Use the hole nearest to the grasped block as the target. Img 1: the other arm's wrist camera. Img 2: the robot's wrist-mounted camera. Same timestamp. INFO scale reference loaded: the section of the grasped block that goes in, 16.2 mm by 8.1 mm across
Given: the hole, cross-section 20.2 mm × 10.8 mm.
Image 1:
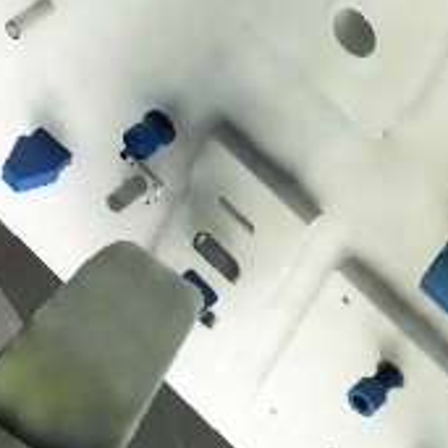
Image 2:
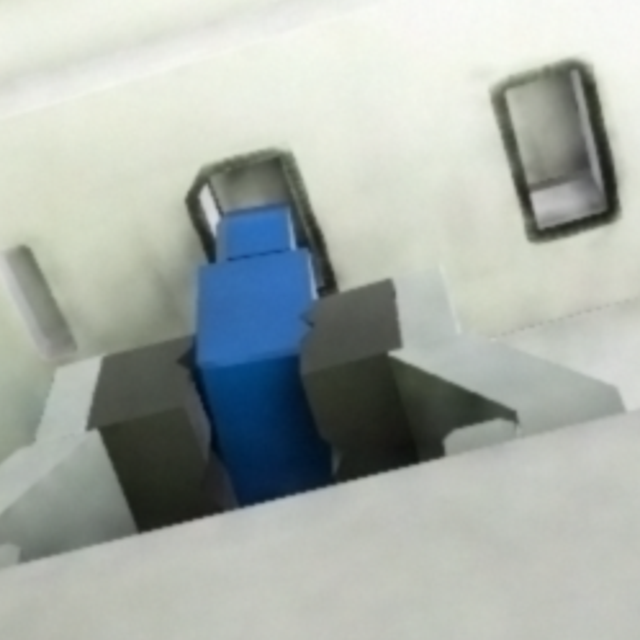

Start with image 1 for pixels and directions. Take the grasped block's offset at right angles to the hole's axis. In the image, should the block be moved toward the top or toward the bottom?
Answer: Top

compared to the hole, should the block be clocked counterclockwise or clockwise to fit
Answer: counterclockwise

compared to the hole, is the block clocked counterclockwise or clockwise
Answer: clockwise
